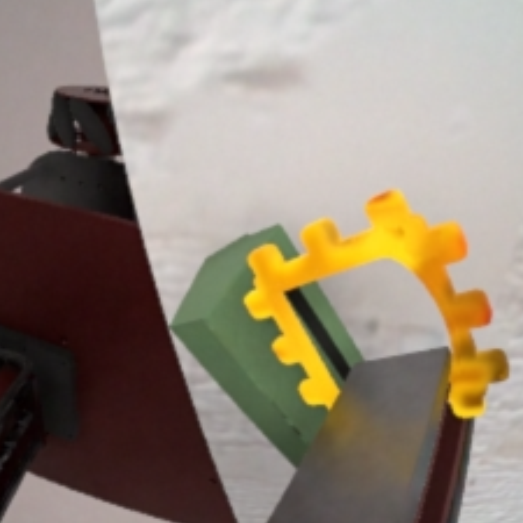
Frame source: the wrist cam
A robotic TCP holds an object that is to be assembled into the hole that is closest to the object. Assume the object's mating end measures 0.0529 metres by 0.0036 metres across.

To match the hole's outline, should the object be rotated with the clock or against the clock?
against

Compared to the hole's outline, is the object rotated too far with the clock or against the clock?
with

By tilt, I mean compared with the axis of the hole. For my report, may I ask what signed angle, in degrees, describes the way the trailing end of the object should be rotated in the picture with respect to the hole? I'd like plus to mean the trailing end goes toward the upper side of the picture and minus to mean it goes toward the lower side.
-4°

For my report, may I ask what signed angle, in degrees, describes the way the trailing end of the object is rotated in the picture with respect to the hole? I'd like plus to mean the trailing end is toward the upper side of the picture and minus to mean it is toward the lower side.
+4°

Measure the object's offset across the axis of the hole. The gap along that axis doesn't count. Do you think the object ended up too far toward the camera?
Yes

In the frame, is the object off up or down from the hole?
down
